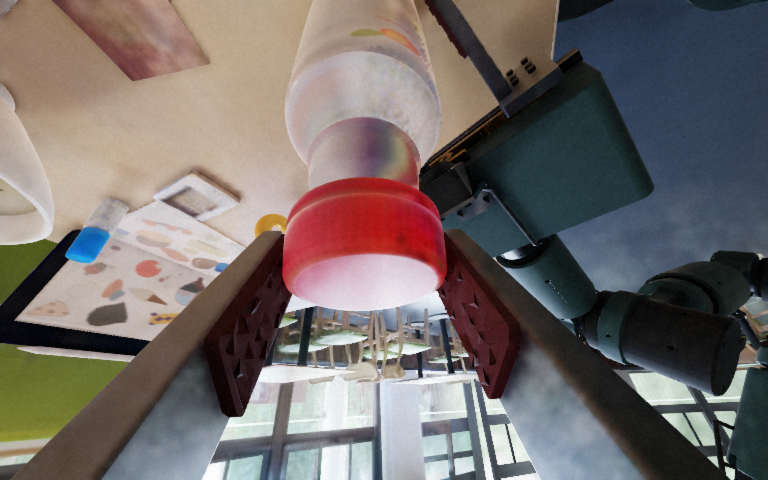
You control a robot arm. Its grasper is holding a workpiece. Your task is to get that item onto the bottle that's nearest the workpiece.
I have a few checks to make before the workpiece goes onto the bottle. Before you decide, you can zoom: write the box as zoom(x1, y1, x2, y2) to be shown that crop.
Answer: zoom(260, 70, 510, 320)
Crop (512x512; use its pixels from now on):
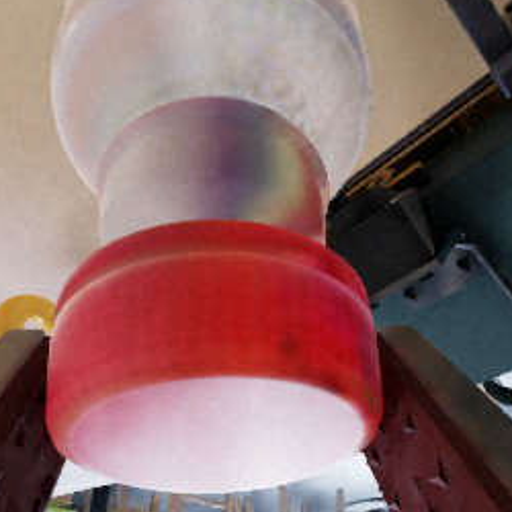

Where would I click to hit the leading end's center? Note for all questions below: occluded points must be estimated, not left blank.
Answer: [215, 328]

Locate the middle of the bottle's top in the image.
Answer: [214, 260]

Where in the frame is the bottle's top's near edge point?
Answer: [214, 167]

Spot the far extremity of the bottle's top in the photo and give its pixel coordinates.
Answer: [214, 325]

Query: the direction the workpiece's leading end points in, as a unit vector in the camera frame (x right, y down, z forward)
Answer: [-0.06, -0.84, 0.53]

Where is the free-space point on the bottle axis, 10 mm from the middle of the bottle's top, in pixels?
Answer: [214, 310]

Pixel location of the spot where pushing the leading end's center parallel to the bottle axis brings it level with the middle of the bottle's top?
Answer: [215, 239]

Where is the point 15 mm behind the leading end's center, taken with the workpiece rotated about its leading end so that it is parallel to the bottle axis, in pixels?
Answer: [215, 430]

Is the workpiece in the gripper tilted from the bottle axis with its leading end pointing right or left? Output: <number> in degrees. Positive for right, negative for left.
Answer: -1

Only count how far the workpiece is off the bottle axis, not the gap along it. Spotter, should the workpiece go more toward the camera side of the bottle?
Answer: No

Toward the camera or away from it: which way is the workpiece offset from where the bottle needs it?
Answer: Toward
